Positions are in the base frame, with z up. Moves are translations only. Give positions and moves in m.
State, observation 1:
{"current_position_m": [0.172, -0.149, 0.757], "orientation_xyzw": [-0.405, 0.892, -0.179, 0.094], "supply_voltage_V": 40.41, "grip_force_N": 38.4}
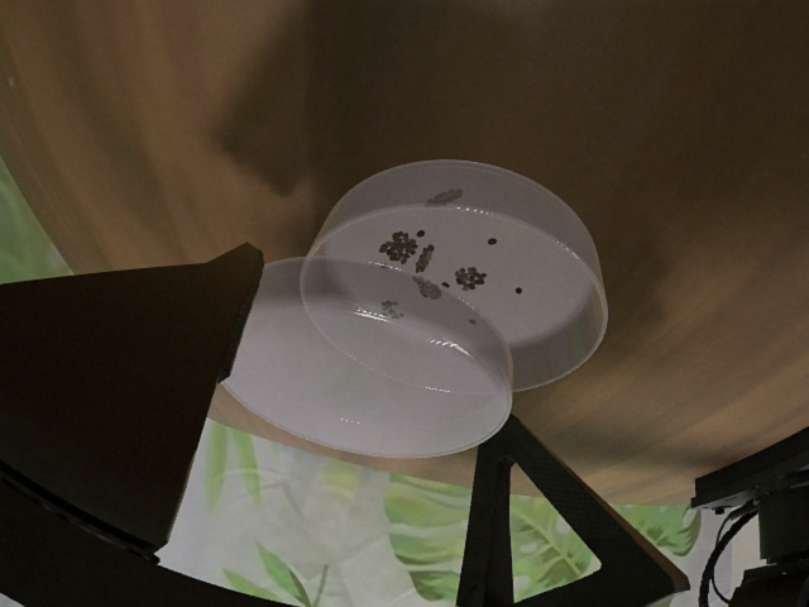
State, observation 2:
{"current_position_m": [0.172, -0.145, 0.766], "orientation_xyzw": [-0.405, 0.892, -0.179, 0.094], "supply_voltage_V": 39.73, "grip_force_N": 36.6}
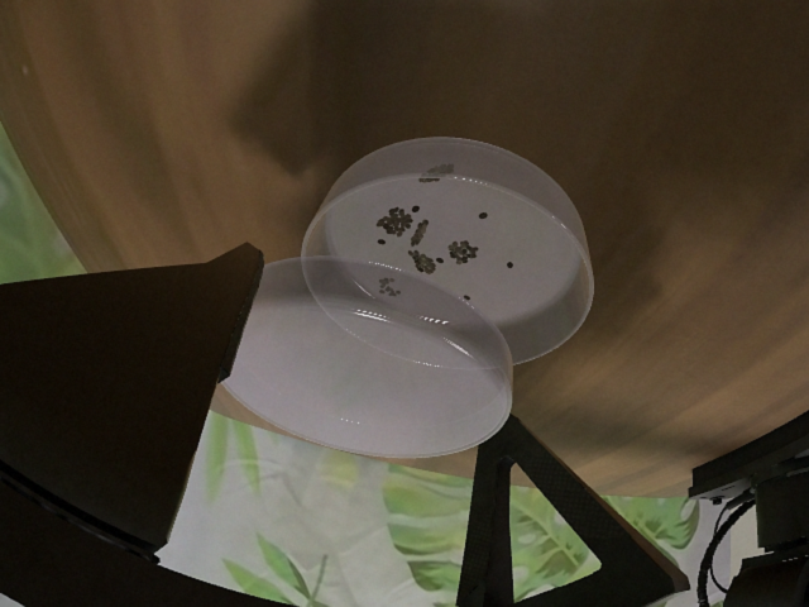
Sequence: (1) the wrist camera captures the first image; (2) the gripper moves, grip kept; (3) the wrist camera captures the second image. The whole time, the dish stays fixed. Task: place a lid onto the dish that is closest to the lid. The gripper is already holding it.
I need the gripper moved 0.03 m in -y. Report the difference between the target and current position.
[0.000, -0.030, 0.000]
